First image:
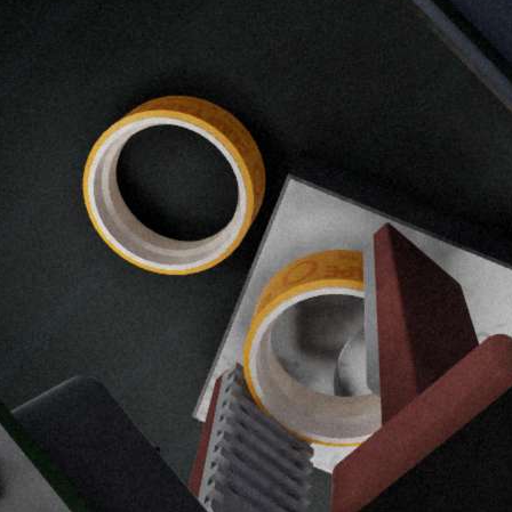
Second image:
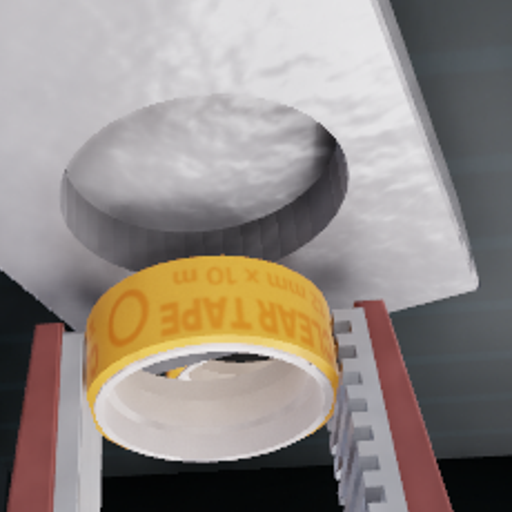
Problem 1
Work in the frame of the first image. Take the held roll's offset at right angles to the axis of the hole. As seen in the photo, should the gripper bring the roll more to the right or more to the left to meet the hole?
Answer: It should bring it more to the right.

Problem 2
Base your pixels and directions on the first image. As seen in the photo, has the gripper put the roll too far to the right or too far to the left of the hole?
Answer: It has put it too far to the left.

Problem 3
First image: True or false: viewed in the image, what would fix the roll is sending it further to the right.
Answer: True

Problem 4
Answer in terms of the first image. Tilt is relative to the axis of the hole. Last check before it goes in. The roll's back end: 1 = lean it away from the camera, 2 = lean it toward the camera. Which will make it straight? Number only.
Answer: 2

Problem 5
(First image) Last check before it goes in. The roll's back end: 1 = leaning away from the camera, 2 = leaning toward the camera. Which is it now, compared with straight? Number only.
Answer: 1

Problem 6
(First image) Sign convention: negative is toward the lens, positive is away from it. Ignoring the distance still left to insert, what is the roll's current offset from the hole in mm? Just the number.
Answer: -13.0

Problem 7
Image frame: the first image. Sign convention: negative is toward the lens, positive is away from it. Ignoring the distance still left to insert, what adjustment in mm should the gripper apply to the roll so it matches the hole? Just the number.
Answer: 13.0

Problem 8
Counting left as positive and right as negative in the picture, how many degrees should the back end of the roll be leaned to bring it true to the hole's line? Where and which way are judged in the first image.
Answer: 3°

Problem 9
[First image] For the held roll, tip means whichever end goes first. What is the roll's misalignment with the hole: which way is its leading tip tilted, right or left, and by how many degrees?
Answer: Left, 3 degrees

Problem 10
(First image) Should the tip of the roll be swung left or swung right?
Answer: It should be swung right.
